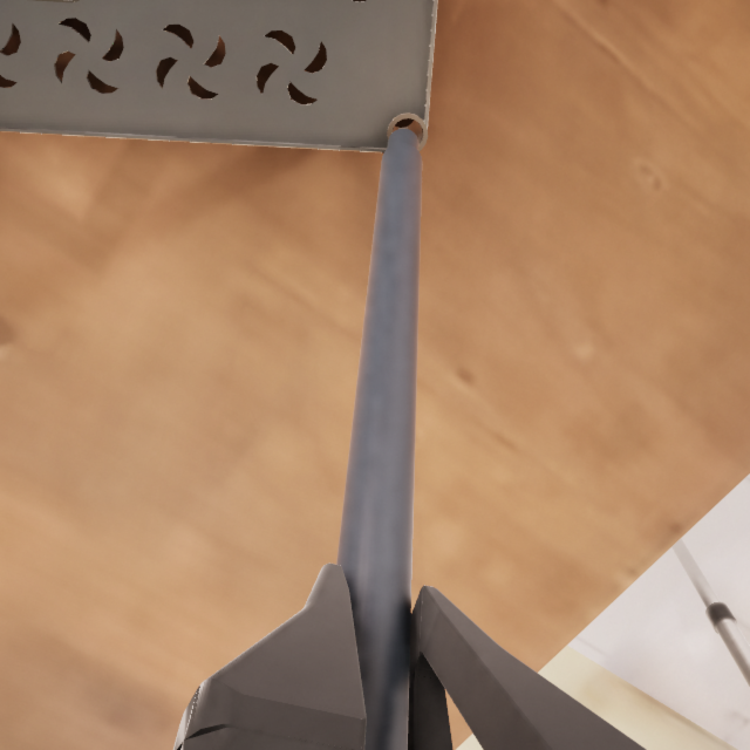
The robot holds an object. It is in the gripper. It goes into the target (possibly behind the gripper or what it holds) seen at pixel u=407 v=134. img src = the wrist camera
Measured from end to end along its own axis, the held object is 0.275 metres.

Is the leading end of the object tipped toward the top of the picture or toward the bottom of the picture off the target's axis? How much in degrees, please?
13° up
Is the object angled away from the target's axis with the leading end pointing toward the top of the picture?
yes
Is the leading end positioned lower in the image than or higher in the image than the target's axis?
lower
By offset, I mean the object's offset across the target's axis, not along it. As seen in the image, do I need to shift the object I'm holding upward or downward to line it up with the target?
upward
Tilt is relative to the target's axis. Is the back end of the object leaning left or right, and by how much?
Left, 4°
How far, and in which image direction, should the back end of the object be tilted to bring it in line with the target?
4° to the right
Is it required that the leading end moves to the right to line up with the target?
yes
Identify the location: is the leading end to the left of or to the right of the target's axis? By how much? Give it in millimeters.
2.0 mm left
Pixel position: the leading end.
(403, 143)
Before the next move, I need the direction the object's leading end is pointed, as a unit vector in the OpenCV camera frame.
[0.05, -0.62, 0.79]
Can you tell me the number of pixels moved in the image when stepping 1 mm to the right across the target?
2.4
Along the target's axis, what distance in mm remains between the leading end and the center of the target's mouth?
Hard to tell from nearly end-on: probably 0 to 39 mm. A look from the side would help.
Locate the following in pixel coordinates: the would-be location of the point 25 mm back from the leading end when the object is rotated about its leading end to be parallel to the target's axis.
(406, 155)
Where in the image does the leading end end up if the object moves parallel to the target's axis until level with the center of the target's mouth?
(402, 140)
